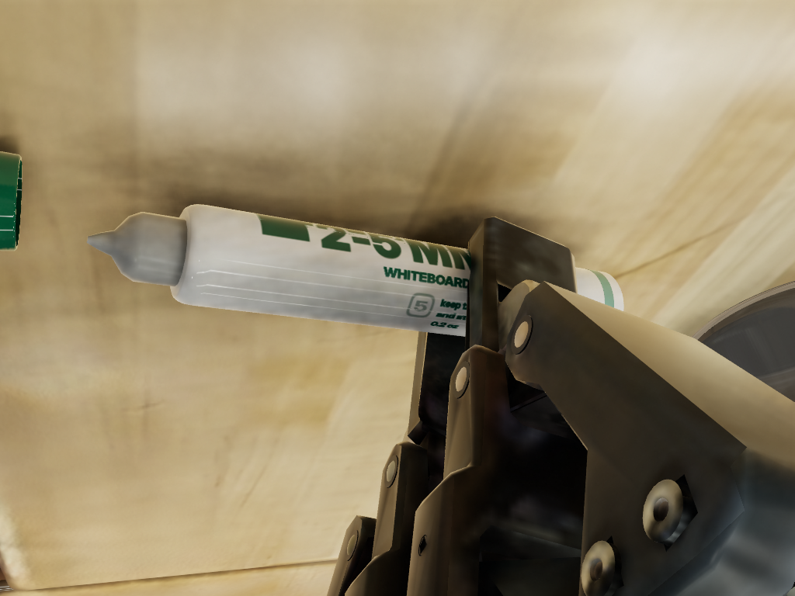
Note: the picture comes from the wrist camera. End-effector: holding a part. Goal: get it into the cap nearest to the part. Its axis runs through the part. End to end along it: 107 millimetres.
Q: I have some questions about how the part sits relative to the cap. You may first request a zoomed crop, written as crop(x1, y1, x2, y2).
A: crop(0, 80, 400, 480)
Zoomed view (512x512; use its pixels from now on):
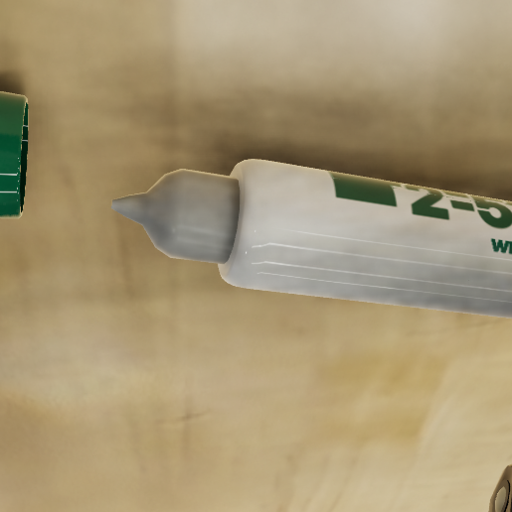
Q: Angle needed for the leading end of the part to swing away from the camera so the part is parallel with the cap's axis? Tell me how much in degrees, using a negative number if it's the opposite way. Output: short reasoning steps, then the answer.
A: Leading end at [111, 204]
50 mm back along its center line: [465, 253]
If it were straight, that would be at [476, 229]
The difference has a component of 7.5 px farther from the camera
At about 2.31 px/mm, that's 7.5 / 2.31 = 3.2 mm
Its tail end leans asin(3.2 / 50) = 4° that way, so its leading end points closer to the camera
Answer: 4
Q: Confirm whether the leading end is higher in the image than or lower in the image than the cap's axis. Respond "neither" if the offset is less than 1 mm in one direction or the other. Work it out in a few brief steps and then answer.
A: Leading end at [111, 204], cap at [24, 157]
Gap along the axis ≈ 10.4 mm
Pushed straight in, it lands at [22, 197]
Its miss has a component of 40.4 px down in the image
Scale that way ≈ 8.08 px/mm
Offset = 40.4 / 8.08 = 5.0 mm
Answer: lower
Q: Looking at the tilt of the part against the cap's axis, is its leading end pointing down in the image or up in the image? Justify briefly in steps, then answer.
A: Leading end at [111, 204]
50 mm back along its center line: [465, 253]
If it were straight, that would be at [476, 229]
The difference has a component of 25.7 px down in the image
At about 6.76 px/mm, that's 25.7 / 6.76 = 3.8 mm
Its tail end leans asin(3.8 / 50) = 4° that way, so its leading end points up in the image
Answer: up
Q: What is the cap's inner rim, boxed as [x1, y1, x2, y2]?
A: [19, 101, 28, 213]
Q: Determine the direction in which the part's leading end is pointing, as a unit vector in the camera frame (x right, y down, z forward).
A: [-0.89, -0.12, -0.44]
